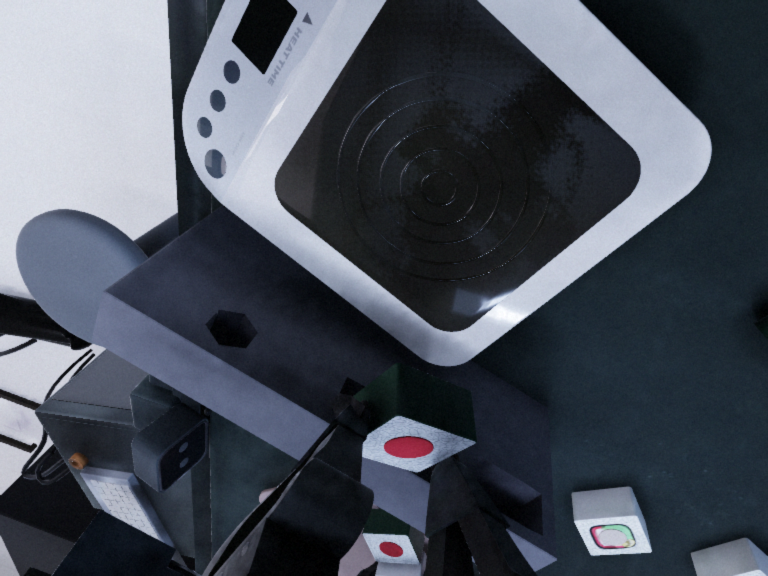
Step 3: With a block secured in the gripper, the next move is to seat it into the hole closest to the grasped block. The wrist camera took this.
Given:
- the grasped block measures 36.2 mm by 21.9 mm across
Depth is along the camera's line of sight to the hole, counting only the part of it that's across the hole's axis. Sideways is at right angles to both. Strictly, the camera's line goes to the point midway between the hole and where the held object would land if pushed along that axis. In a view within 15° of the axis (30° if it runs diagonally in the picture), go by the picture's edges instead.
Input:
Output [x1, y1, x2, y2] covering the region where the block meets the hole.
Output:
[190, 266, 500, 576]
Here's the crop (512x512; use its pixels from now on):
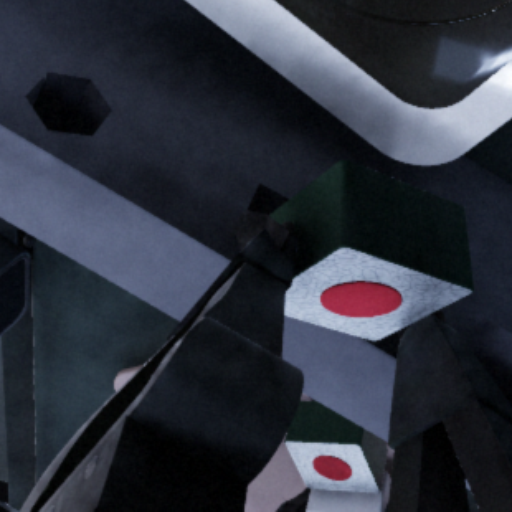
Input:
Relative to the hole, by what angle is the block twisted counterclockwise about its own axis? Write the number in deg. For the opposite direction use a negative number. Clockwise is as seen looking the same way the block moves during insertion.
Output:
19
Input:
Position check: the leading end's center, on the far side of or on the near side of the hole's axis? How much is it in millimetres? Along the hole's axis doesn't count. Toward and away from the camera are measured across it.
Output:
17.0 mm to the near side
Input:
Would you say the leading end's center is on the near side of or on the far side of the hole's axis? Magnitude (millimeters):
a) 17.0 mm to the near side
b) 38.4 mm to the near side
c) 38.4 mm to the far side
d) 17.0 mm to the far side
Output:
a
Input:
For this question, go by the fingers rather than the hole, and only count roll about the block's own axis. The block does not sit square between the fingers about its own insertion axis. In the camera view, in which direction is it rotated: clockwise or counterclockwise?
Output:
Counterclockwise
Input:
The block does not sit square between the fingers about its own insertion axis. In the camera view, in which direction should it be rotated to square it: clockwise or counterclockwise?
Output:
Clockwise
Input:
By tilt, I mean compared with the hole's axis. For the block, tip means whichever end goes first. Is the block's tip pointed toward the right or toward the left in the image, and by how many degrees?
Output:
Toward the left, 9°
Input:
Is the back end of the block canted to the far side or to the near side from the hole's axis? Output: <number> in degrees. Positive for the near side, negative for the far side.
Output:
3
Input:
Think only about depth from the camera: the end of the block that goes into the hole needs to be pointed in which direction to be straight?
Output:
Toward the camera
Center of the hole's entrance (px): (305, 244)
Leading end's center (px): (316, 283)
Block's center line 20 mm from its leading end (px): (364, 253)
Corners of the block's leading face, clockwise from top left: (256, 223), (373, 263), (375, 342), (249, 306)
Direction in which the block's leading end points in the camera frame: [-0.56, 0.54, 0.62]
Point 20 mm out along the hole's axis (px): (341, 203)
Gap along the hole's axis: 10.7 mm
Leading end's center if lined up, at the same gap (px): (324, 223)
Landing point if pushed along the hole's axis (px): (296, 304)
